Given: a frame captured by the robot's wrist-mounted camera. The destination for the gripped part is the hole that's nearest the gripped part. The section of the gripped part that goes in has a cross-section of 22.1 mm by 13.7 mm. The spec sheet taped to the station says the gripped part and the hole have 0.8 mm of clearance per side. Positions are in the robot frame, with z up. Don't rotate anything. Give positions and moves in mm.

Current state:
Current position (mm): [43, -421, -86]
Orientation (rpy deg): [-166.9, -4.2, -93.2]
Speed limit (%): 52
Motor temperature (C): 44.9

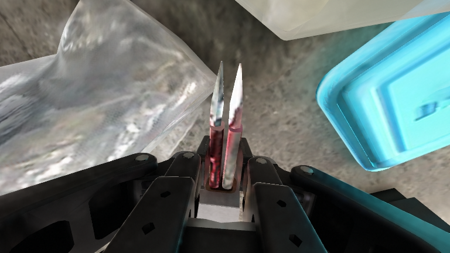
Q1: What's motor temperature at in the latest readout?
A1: 44.9 C
